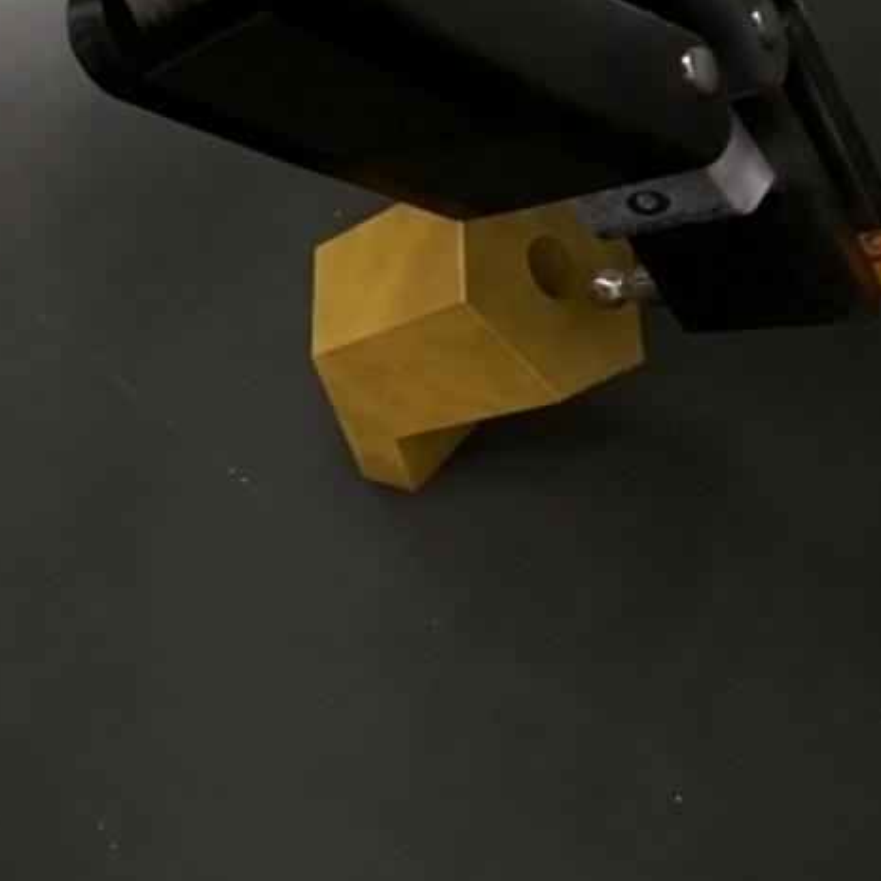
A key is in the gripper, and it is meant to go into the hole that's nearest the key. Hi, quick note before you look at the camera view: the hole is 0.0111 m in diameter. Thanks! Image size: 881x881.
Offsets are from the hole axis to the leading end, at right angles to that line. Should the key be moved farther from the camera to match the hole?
No
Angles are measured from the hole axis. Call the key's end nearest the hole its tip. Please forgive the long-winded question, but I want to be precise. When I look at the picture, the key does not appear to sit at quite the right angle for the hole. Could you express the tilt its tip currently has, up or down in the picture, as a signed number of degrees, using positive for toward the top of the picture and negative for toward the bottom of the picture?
+12°
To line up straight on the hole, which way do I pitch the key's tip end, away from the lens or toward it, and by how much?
Away from the lens, 7°
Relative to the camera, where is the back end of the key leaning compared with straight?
Away from the camera
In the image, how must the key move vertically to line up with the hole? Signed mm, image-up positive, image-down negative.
+5.5 mm
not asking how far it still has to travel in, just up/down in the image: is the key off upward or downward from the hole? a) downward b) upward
a
